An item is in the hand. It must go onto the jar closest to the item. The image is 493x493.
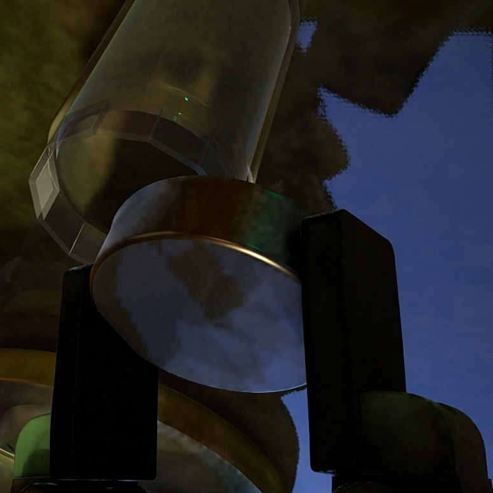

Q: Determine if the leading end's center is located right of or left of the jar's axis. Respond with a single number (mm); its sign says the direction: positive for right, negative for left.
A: +20.5
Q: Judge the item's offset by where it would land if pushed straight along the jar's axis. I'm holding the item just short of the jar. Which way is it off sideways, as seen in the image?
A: Right.
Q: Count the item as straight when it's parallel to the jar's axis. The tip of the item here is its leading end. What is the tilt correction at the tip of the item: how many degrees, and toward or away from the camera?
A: 6° away from the camera
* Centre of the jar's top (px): (127, 215)
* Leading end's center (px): (229, 266)
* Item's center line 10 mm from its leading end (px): (214, 310)
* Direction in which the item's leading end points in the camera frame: [0.30, -0.75, 0.60]
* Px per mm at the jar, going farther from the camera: 3.8
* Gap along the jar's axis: 5.7 mm
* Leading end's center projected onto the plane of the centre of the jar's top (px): (235, 244)
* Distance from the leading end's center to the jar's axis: 20.7 mm
